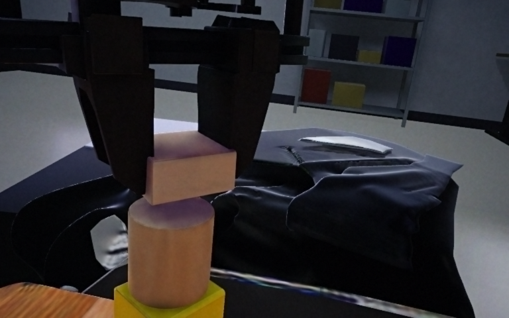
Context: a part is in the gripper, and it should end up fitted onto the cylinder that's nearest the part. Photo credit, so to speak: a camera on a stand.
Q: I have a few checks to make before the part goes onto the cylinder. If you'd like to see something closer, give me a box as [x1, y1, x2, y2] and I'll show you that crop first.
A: [80, 130, 240, 290]
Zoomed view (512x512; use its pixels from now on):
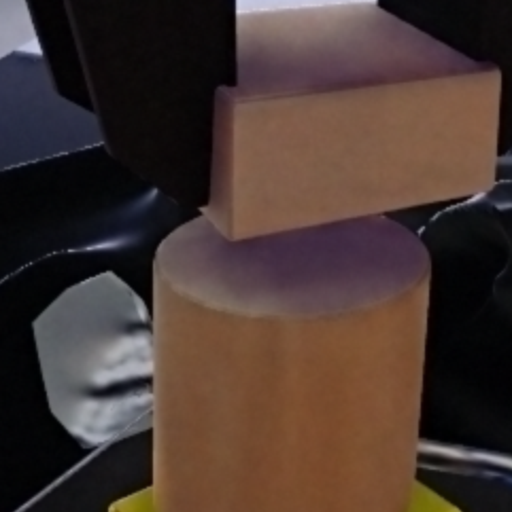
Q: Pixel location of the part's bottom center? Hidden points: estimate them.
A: [311, 168]
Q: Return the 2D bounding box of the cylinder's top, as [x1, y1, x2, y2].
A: [155, 198, 430, 316]
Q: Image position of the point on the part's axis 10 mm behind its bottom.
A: [313, 82]
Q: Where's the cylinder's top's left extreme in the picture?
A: [153, 249]
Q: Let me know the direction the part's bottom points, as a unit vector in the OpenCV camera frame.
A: [-0.08, 0.94, 0.32]
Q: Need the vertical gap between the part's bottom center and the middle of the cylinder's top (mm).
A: 7 mm
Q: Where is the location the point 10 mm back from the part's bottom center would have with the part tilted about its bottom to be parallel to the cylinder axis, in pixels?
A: [314, 82]
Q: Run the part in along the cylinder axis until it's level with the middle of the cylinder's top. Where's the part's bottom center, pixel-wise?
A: [308, 228]
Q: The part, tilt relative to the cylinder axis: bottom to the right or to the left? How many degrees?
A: right, 1 degree
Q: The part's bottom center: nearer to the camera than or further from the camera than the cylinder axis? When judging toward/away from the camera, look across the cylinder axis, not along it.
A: further
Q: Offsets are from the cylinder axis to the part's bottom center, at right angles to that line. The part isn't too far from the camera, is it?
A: Yes, it is.
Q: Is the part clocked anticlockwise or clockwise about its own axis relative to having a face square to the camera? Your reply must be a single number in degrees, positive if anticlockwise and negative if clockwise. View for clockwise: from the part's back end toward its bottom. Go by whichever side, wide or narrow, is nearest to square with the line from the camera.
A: 25
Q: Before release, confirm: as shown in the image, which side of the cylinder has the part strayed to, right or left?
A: Right
